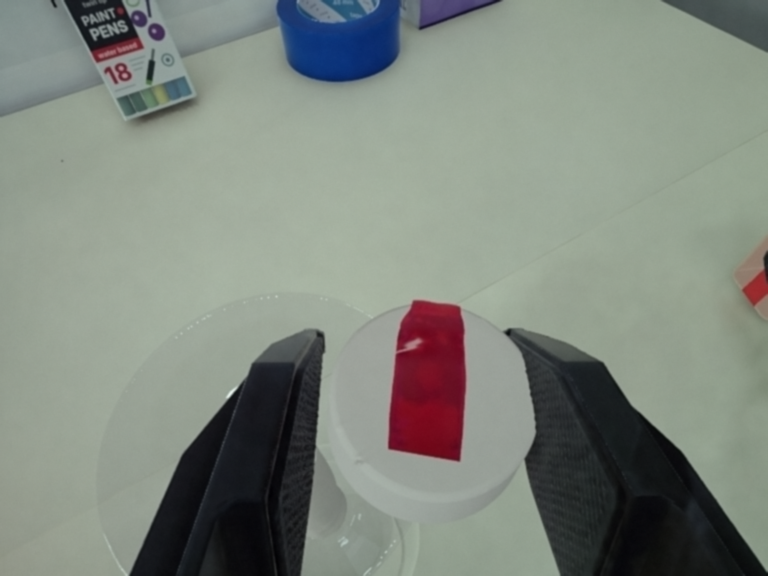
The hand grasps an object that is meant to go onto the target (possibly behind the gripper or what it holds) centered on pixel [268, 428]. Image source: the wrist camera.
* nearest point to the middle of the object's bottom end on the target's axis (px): [265, 424]
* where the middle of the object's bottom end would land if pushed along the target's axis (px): [426, 420]
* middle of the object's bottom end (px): [426, 416]
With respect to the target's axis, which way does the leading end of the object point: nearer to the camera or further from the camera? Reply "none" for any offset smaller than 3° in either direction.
none
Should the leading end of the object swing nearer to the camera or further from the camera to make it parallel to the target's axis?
nearer
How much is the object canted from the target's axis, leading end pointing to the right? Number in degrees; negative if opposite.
-3
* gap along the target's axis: 2 mm
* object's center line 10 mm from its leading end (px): [431, 398]
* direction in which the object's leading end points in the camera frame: [-0.03, 0.56, 0.83]
